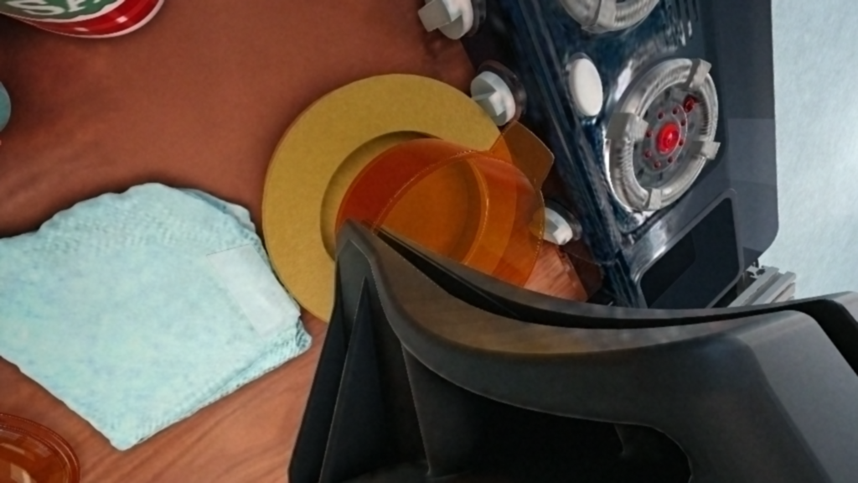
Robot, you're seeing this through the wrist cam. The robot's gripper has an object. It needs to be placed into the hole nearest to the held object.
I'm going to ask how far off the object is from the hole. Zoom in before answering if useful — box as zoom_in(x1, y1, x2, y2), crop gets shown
zoom_in(260, 60, 540, 340)
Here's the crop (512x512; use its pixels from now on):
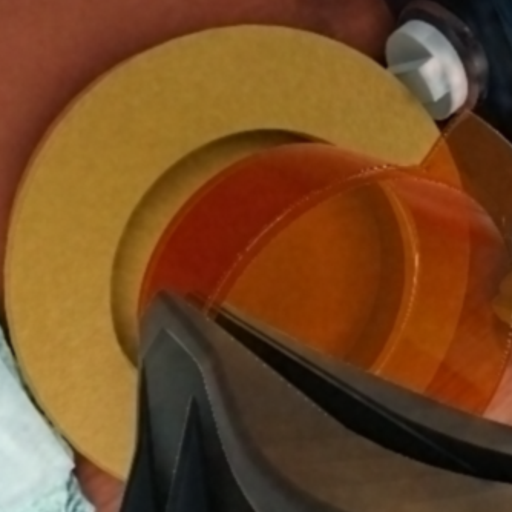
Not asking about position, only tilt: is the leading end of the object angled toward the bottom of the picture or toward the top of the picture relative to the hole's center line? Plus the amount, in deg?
7.0 degrees up
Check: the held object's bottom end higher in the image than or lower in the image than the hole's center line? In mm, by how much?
0.5 mm higher
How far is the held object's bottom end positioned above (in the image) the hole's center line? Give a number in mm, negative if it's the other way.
0.5
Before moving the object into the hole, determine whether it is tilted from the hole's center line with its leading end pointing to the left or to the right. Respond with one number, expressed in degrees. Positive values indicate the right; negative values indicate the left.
-6.5
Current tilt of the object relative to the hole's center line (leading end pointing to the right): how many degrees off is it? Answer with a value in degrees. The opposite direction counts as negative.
-6.5
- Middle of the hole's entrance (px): (271, 291)
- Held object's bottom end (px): (292, 304)
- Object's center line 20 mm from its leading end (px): (332, 336)
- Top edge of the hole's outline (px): (267, 128)
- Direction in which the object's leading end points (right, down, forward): [-0.50, -0.41, 0.77]
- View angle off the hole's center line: 25.5 degrees
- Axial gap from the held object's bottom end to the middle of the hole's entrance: 15.2 mm
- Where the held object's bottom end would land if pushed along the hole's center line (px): (272, 289)
